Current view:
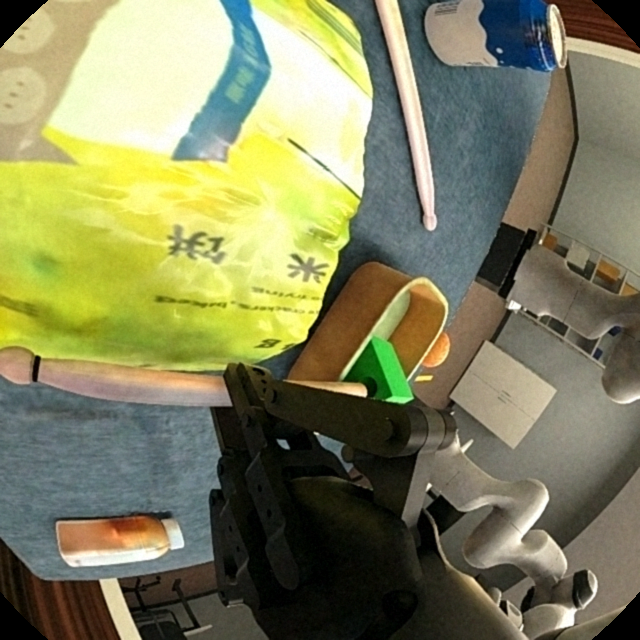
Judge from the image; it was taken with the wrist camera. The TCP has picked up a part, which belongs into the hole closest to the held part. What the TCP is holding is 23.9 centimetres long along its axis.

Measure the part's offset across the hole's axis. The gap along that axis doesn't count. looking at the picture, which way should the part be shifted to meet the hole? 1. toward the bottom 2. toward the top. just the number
2
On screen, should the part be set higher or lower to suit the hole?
higher
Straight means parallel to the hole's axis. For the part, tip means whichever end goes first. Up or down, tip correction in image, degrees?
Down 5°
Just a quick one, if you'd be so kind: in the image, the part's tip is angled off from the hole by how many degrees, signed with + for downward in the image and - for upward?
-5°
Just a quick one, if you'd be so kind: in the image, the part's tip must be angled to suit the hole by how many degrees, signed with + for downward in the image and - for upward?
+5°
